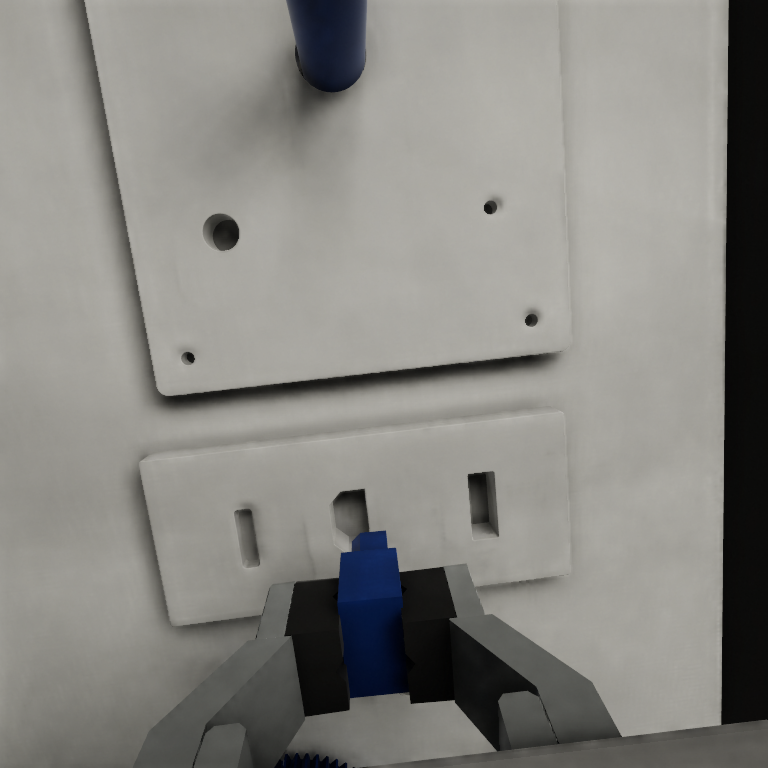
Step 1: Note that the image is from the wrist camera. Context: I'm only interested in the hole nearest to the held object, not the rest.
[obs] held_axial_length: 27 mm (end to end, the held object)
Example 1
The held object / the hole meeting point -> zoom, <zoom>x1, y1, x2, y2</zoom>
<zoom>220, 450, 450, 680</zoom>
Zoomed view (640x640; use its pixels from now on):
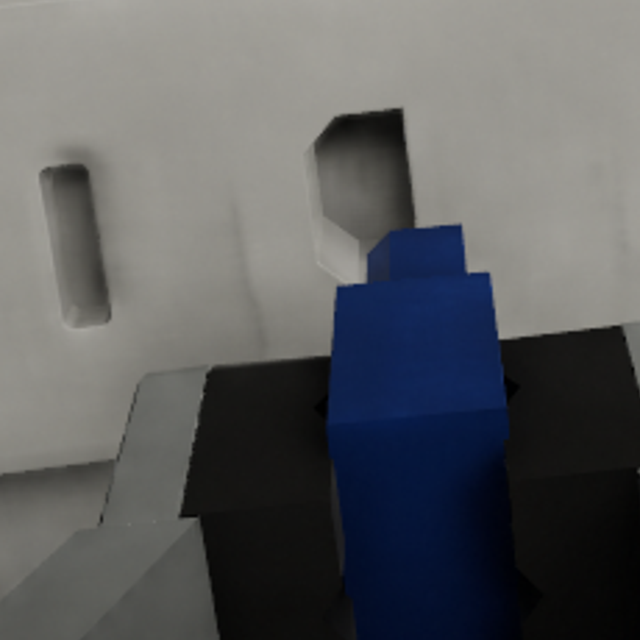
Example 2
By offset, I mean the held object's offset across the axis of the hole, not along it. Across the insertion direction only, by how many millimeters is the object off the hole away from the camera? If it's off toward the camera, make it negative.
+0.9 mm
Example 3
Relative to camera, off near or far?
Far
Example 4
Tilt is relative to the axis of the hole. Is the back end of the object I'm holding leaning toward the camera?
No.
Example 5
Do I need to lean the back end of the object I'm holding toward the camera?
Yes.
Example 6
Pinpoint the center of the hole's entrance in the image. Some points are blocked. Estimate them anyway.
(361, 203)
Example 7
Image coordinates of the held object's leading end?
(421, 315)
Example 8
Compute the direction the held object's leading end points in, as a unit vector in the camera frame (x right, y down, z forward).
[-0.05, -0.24, 0.97]
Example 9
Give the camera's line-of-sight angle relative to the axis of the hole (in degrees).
25°
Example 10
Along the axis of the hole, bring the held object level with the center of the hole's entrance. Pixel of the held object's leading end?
(415, 209)
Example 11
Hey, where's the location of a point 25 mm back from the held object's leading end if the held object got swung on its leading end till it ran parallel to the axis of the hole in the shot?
(433, 509)
